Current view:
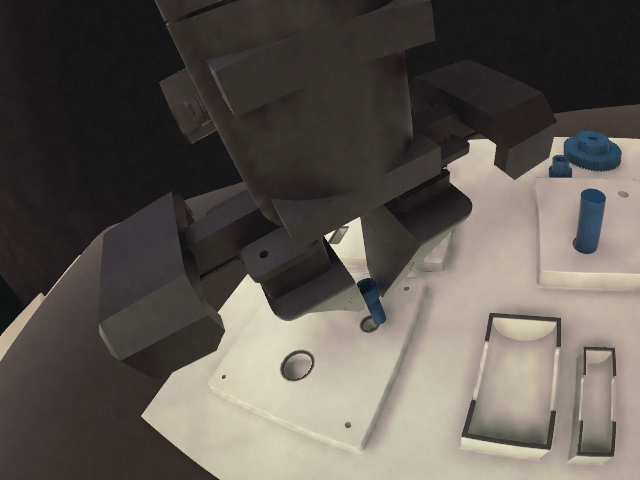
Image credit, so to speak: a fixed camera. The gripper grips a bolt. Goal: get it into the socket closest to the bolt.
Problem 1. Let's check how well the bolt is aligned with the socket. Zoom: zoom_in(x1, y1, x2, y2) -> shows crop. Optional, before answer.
zoom_in(330, 260, 430, 360)
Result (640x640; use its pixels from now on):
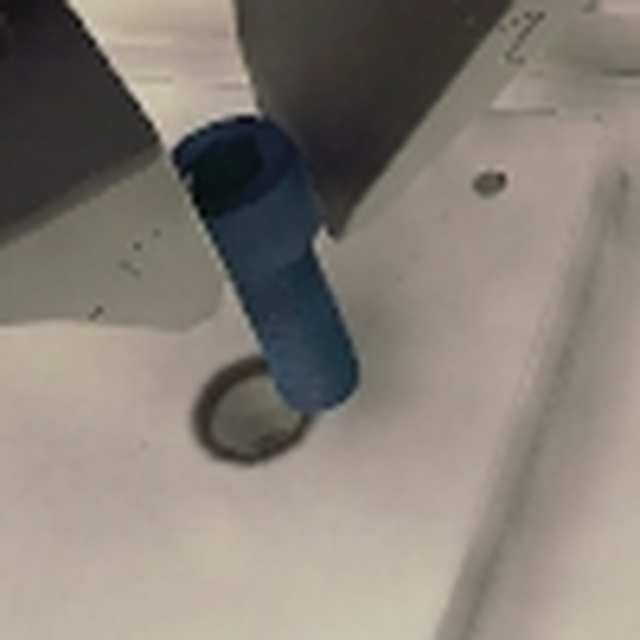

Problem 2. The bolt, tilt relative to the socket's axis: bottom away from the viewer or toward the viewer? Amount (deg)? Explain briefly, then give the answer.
Bottom at (320, 381)
20 mm back along its center line: (254, 229)
If it were straight, that would be at (267, 240)
The difference has a component of 15.2 px away from the viewer
At about 8.41 px/mm, that's 15.2 / 8.41 = 1.8 mm
Its top leans asin(1.8 / 20) = 5° that way, so its bottom points toward the viewer
Final answer: 5° toward

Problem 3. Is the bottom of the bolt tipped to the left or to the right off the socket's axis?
Right
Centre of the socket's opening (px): (255, 409)
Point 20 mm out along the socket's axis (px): (199, 271)
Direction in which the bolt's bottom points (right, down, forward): [0.39, 0.79, 0.47]
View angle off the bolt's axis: 45°
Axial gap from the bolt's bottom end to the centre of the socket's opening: 1.2 mm
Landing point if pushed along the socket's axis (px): (322, 388)
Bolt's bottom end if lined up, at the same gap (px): (252, 401)
